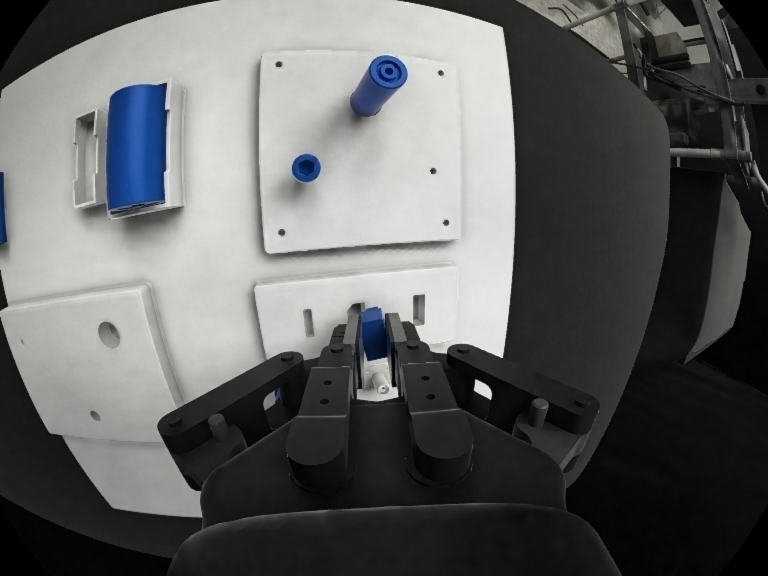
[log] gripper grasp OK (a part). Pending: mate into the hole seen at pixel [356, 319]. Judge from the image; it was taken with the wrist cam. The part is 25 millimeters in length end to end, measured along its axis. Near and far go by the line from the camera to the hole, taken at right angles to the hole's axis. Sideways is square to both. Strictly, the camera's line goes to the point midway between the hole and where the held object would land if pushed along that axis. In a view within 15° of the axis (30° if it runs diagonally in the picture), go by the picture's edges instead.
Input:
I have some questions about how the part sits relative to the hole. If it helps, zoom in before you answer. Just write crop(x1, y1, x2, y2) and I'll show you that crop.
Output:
crop(320, 270, 420, 370)
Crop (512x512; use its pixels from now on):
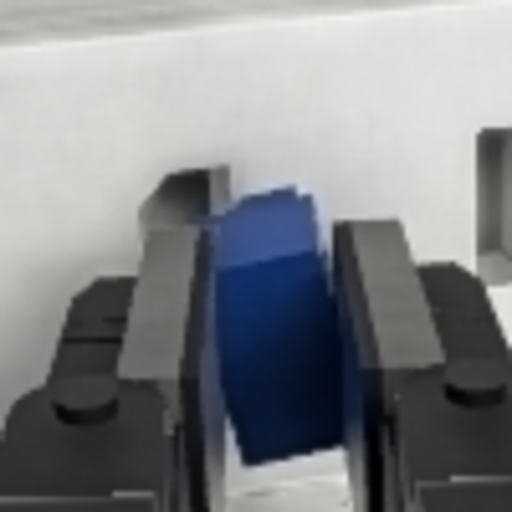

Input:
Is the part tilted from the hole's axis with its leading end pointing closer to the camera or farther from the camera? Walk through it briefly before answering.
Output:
Leading end at [275, 262]
20 mm back along its center line: [279, 338]
If it were straight, that would be at [326, 335]
The difference has a component of 20.0 px closer to the camera
At about 8.91 px/mm, that's 20.0 / 8.91 = 2.2 mm
Its back end leans asin(2.2 / 20) = 6° that way, so its leading end points farther from the camera
Answer: farther

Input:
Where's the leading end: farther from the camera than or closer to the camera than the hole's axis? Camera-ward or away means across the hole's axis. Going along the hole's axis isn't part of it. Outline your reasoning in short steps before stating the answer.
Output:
Leading end at [275, 262], hole at [187, 252]
Gap along the axis ≈ 1.5 mm
Pushed straight in, it lands at [272, 257]
Its miss has a component of 49.1 px farther from the camera
Scale that way ≈ 8.26 px/mm
Offset = 49.1 / 8.26 = 5.9 mm
Answer: farther

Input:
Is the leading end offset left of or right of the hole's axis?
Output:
right

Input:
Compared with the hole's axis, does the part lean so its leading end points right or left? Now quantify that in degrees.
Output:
12° right

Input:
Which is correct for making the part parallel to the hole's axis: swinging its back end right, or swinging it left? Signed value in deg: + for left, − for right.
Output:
-12

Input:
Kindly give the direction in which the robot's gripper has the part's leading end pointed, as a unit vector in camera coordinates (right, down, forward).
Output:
[-0.05, -0.27, 0.96]

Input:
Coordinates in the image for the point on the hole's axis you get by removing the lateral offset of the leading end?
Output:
[189, 257]

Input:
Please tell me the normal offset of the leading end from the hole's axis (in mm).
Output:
9.7
